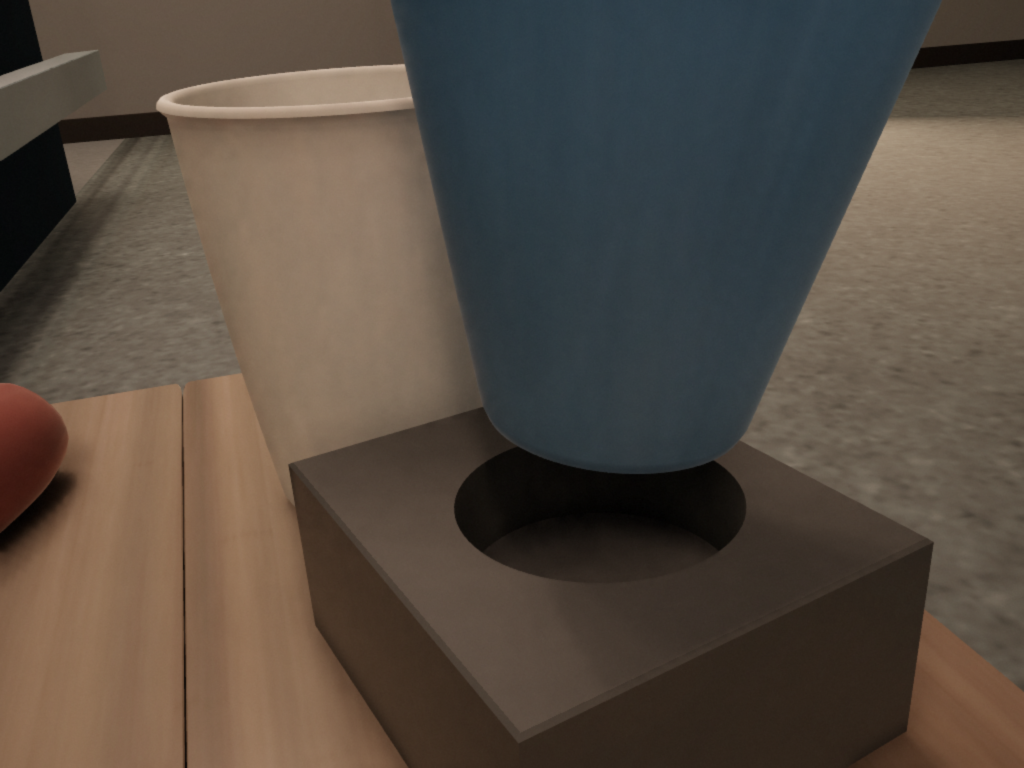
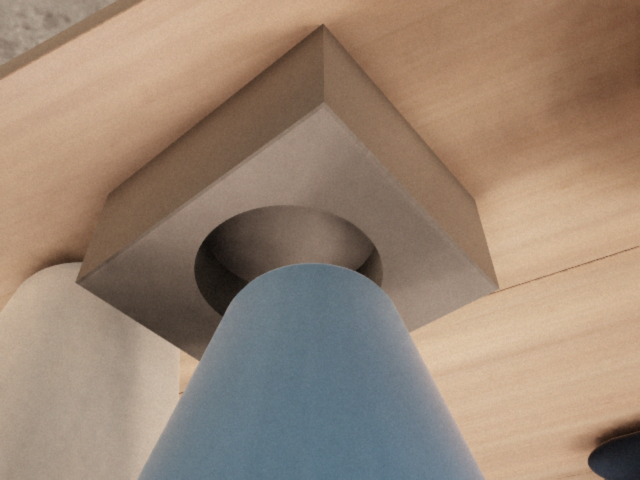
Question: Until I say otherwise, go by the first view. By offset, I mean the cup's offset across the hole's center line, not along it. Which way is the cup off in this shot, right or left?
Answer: It's off to the right.
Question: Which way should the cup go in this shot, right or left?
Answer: It should go left.
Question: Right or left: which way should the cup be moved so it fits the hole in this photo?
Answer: left
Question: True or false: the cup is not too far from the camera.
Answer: True
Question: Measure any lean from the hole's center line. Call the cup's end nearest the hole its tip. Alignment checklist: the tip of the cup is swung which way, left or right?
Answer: left
